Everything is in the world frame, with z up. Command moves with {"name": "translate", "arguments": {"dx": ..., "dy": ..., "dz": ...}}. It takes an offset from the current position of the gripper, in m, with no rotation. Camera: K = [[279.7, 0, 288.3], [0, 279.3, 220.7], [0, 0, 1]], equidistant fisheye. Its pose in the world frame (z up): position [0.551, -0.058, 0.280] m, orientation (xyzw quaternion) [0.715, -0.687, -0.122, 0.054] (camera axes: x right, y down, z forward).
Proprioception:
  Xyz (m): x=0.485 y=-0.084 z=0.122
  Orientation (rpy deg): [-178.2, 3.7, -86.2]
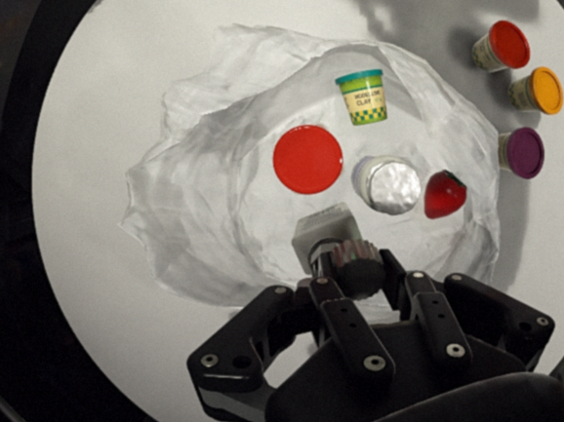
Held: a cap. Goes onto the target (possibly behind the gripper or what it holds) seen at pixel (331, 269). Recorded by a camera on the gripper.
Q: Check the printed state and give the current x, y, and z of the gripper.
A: x=0.485 y=-0.084 z=0.122
